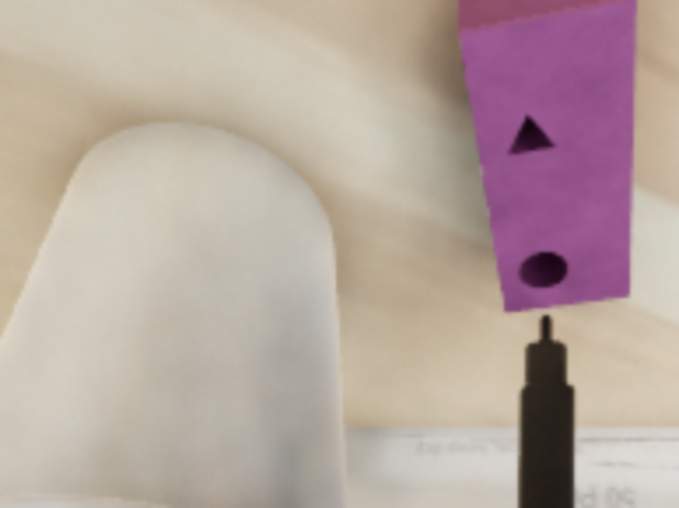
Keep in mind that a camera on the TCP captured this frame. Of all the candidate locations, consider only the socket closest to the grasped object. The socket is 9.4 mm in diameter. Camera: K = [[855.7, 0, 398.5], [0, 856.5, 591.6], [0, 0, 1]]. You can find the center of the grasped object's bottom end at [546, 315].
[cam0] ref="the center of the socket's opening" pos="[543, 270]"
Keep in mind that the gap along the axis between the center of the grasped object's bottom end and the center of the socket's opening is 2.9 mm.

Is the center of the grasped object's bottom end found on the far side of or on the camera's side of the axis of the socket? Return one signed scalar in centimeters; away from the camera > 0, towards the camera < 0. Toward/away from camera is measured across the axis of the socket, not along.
0.94
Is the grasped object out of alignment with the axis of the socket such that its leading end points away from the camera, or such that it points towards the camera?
Towards
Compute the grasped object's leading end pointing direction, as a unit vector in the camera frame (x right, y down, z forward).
[0.03, -0.99, 0.11]
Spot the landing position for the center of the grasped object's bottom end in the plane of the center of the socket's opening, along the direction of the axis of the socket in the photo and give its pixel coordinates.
[545, 304]
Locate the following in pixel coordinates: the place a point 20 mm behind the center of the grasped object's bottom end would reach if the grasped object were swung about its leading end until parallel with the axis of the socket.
[549, 396]
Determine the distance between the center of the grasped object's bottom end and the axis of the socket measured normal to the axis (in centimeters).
0.94
